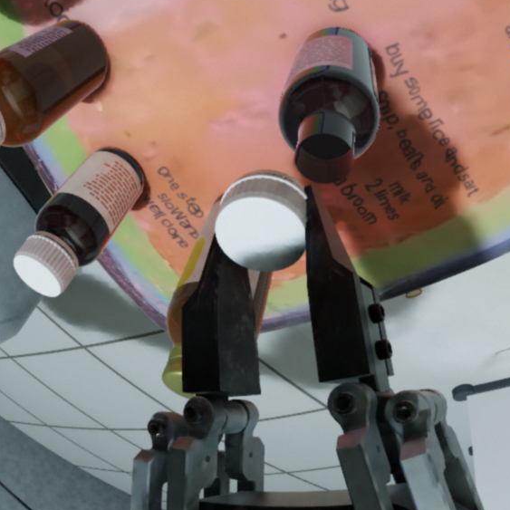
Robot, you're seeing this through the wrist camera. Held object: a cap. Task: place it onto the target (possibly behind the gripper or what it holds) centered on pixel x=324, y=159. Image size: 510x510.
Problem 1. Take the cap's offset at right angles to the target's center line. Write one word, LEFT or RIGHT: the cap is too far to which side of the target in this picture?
LEFT
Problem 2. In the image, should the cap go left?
No
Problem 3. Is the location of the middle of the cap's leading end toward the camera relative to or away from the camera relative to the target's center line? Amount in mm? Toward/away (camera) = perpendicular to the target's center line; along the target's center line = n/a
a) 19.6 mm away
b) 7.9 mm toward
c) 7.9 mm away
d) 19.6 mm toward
c
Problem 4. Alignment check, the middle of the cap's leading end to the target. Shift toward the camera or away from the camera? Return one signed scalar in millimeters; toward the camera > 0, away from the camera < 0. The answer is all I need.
7.9
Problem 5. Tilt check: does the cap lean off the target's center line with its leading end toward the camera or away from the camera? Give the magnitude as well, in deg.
away, 7 deg
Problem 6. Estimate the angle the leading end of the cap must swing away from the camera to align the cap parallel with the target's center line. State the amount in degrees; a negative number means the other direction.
-7
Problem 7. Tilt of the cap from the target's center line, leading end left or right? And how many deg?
right, 1 deg
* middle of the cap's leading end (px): [269, 207]
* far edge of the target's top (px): [319, 183]
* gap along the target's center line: 21.2 mm
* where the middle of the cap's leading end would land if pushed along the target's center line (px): [279, 170]
